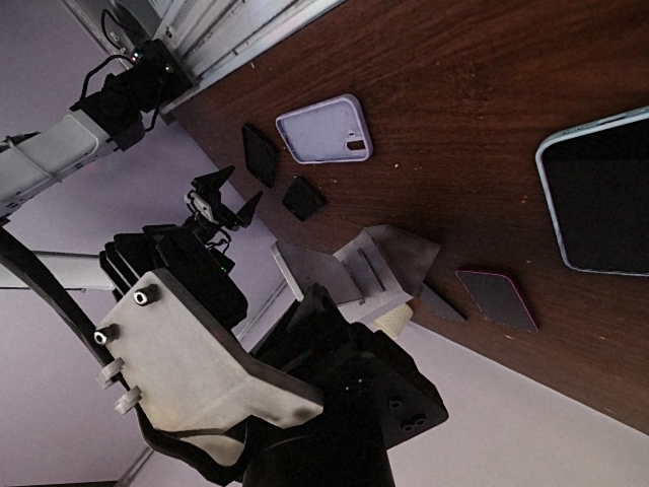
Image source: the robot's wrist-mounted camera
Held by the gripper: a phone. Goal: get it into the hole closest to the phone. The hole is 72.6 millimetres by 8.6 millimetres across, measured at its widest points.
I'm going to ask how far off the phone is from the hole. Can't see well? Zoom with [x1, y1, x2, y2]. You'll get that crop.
[260, 180, 420, 340]
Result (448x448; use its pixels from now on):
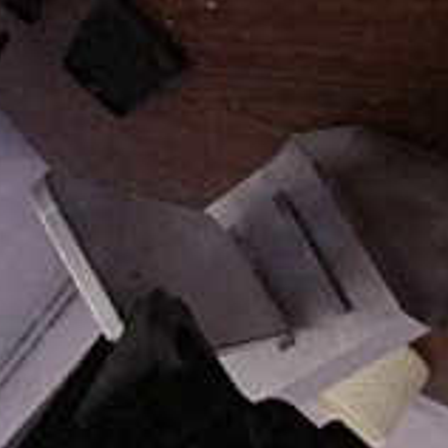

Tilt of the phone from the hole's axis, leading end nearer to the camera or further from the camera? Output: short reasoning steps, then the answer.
If it were straight, the phone would be seen about 31° from end-on
It's seen about 19° from end-on
Its tail end leans 31 - 19 = 12° nearer to the camera, so its leading end points further from the camera
So: Further

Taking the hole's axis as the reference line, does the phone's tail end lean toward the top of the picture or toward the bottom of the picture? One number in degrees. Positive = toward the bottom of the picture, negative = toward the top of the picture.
7

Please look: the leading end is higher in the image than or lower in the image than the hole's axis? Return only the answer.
Higher

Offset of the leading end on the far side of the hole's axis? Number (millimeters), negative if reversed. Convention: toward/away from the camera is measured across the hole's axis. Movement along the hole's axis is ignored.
3.3

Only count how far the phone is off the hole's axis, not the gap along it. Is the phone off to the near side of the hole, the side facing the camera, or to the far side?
far

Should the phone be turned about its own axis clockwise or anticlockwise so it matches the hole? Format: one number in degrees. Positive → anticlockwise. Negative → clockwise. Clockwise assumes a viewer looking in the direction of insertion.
-4
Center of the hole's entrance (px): (257, 284)
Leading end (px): (247, 274)
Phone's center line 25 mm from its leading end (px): (229, 273)
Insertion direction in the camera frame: [0.55, 0.34, 0.76]
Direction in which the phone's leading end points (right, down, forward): [0.42, 0.16, 0.89]
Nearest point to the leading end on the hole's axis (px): (250, 281)
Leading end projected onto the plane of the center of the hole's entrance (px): (253, 277)
